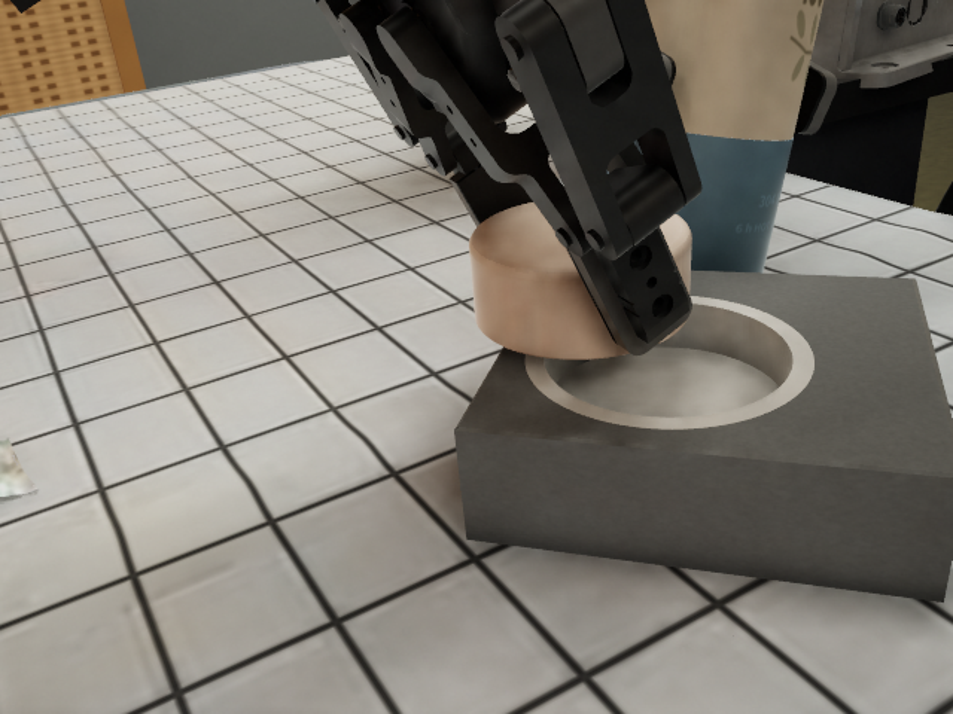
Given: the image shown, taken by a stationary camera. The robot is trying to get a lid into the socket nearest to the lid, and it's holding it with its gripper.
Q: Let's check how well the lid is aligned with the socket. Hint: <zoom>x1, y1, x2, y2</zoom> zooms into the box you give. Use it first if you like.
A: <zoom>363, 0, 953, 590</zoom>
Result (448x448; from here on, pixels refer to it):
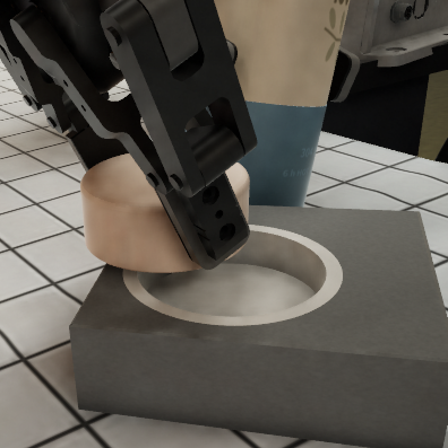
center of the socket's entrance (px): (229, 268)
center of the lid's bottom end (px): (165, 235)
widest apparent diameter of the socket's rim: 189 px
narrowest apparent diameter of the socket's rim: 87 px
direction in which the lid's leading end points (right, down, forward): [0.08, 0.88, 0.46]
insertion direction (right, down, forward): [0.09, 0.88, 0.47]
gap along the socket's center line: 0.0021 m
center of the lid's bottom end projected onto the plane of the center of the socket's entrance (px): (165, 240)

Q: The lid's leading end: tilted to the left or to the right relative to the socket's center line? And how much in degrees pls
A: left, 1 degree

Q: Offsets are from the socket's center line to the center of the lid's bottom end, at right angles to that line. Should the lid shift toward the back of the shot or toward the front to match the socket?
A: Toward the front

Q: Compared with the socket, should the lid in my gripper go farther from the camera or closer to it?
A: It should go closer to the camera.
